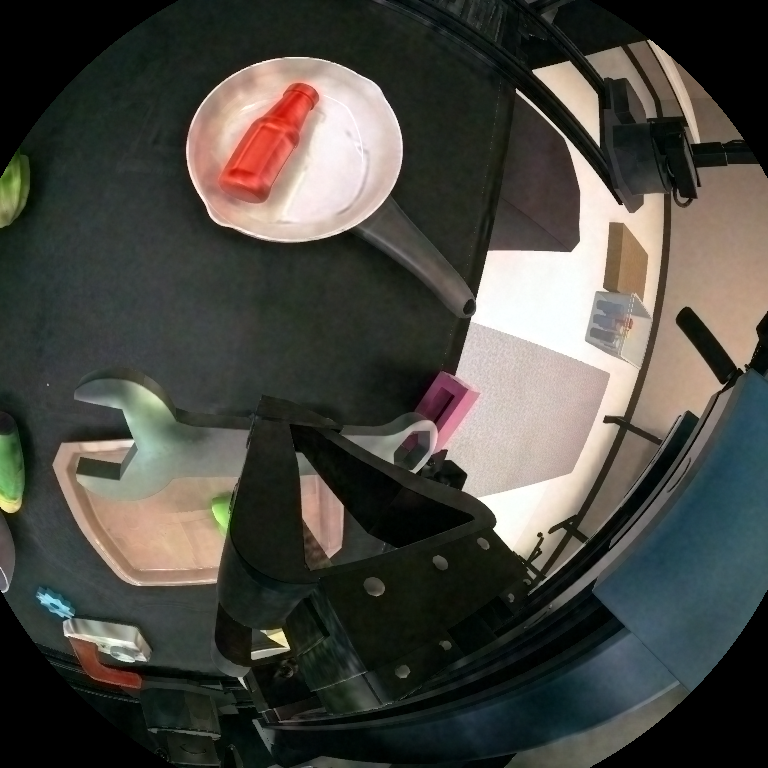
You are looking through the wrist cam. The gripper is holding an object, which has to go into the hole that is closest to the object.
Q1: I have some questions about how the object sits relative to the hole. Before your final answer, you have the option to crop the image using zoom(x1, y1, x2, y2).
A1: zoom(160, 320, 490, 650)
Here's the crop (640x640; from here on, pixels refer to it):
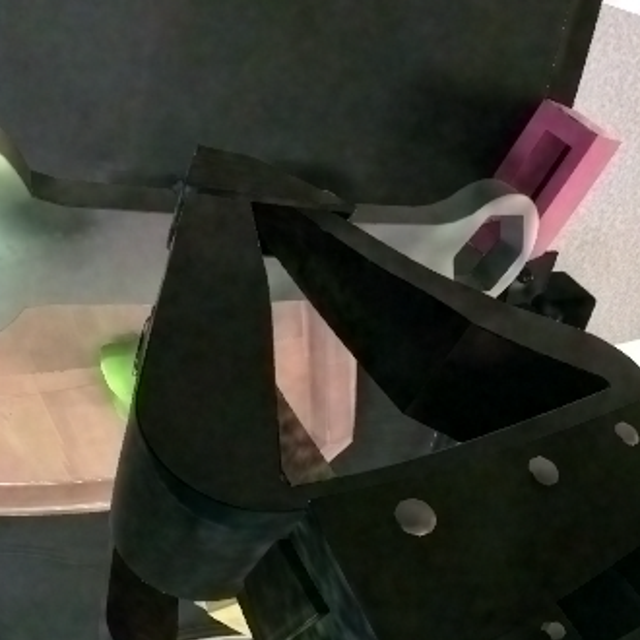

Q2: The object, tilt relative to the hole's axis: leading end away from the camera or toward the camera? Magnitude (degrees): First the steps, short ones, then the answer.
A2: Leading end at [519, 245]
50 mm back along its center line: [388, 248]
If it were straight, that would be at [442, 270]
The difference has a component of 54.5 px away from the camera
At about 3.88 px/mm, that's 54.5 / 3.88 = 14.0 mm
Its tail end leans asin(14.0 / 50) = 16° that way, so its leading end points toward the camera
Answer: 16° toward

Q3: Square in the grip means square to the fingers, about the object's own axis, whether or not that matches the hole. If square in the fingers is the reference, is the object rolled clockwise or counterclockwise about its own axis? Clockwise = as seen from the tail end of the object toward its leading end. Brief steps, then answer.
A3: Across its leading end, its midline runs from [510, 266] to [529, 223]
Square in the fingers, that would run from [507, 263] to [532, 225]
So it's rolled about 10° counterclockwise
Answer: counterclockwise

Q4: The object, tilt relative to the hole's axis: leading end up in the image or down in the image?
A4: down

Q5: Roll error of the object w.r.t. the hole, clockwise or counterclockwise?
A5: counterclockwise

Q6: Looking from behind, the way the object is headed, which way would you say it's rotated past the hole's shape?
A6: Counterclockwise.

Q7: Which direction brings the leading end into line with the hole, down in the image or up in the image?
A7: up

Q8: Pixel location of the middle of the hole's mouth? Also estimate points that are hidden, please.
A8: [525, 187]

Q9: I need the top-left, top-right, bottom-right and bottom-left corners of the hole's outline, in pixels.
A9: [546, 128], [572, 147], [504, 244], [480, 224]

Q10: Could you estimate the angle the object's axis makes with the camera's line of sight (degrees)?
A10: 37

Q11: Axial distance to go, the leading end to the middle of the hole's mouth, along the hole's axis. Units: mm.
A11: 11.7 mm

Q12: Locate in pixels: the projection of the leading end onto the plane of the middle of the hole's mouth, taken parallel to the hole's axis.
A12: [532, 240]
